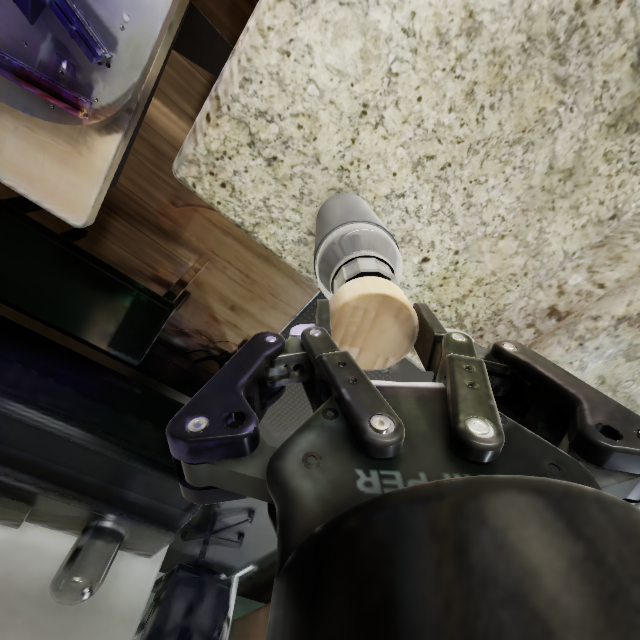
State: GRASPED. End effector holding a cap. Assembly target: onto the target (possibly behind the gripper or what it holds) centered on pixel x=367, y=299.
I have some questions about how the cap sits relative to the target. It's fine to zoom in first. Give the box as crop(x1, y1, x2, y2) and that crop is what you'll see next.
crop(300, 240, 430, 370)
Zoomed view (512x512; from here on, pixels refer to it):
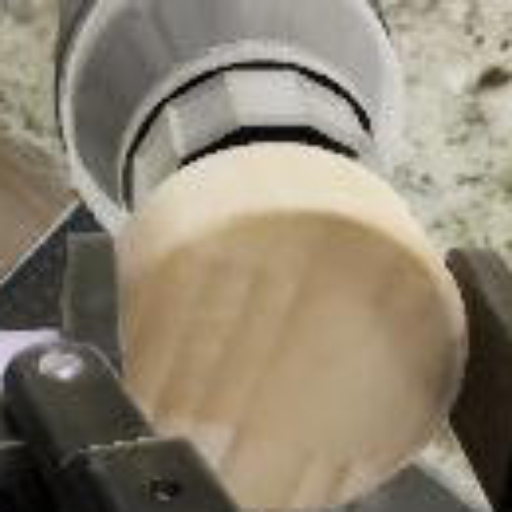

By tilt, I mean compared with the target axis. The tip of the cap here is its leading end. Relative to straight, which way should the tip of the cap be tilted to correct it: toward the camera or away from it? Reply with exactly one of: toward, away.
toward

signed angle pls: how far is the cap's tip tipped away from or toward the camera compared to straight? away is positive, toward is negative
+3.4°

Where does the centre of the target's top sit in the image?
(267, 235)

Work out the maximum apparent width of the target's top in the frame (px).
267

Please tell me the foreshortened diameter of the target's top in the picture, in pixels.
231

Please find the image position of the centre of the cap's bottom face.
(263, 296)

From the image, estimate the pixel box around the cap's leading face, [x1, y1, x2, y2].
[101, 140, 426, 433]

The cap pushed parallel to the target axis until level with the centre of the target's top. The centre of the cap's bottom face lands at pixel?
(251, 250)

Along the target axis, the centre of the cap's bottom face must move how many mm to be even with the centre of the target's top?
15 mm

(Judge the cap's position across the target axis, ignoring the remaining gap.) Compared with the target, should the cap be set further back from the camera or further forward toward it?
Further forward

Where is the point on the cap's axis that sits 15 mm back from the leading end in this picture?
(277, 342)

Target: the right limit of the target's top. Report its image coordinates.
(399, 196)

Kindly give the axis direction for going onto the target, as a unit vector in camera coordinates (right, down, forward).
[0.00, -0.51, 0.86]

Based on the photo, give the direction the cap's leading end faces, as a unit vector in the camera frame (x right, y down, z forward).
[0.01, -0.45, 0.89]
